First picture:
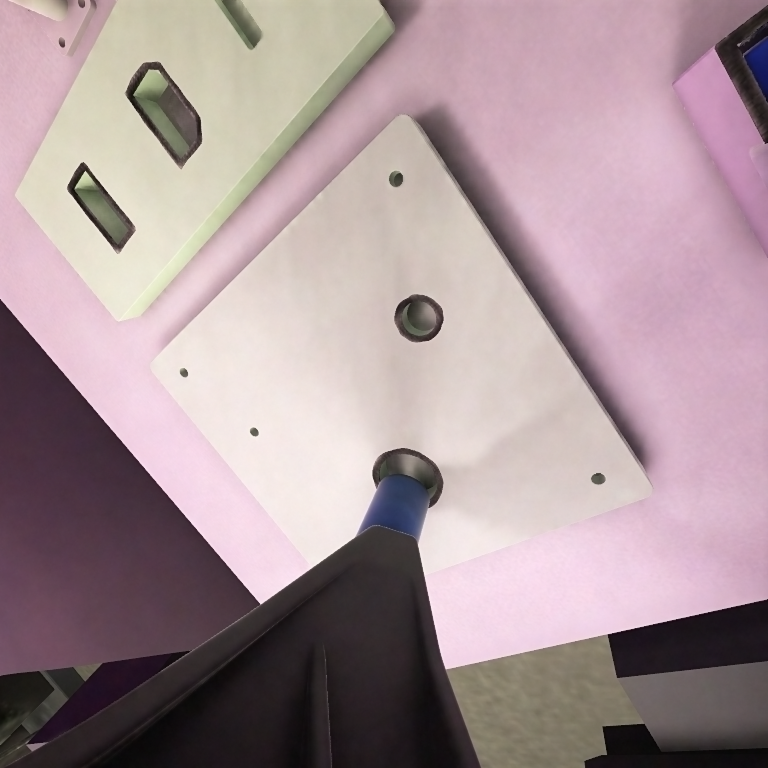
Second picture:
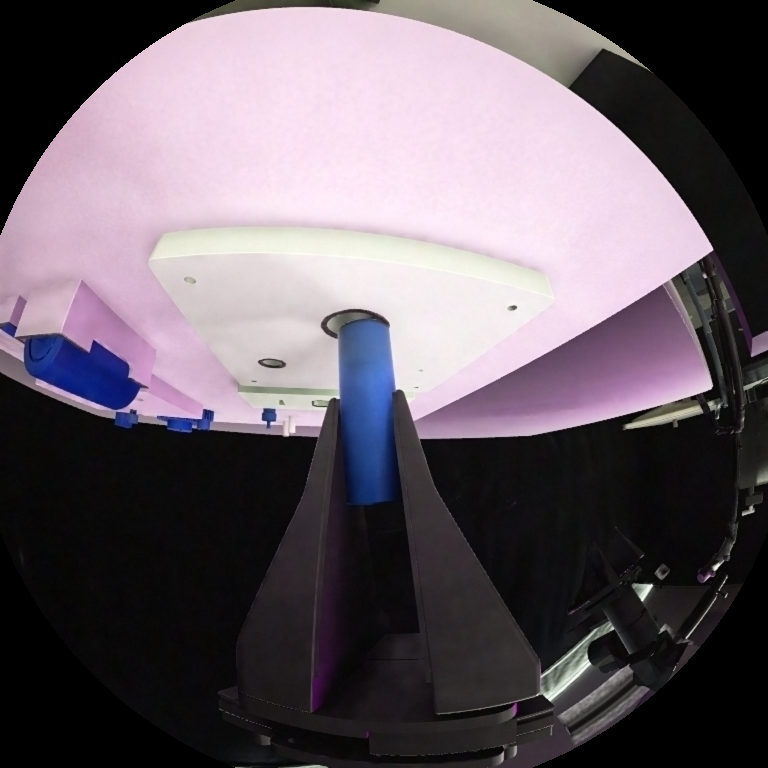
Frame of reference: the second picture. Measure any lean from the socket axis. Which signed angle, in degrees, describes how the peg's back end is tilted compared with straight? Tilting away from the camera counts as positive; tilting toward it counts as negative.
-4°
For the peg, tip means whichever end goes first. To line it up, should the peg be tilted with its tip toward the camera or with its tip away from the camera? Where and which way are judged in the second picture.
Tilt it 4° with its tip toward the camera.
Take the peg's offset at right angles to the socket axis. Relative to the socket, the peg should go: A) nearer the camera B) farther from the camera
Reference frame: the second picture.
B
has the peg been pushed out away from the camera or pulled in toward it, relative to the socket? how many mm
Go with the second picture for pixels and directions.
pulled in toward the camera, 1.9 mm
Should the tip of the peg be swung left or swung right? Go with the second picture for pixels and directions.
It should be swung right.
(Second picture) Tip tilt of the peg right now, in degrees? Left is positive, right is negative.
+3°
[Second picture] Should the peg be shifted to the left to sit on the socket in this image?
Yes
